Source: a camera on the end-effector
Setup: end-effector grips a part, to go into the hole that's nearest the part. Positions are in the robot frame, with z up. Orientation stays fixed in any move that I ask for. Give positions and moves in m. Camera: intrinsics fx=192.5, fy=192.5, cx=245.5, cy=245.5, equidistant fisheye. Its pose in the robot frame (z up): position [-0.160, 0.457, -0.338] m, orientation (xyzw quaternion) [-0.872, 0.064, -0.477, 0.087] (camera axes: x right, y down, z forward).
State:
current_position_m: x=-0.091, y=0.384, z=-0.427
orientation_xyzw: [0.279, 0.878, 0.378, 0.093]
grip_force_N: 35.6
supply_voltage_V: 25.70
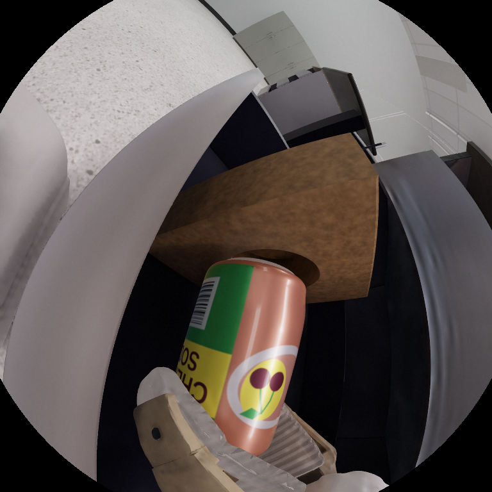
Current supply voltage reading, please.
25.70 V

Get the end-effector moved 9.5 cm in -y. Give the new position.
x=-0.091, y=0.289, z=-0.427
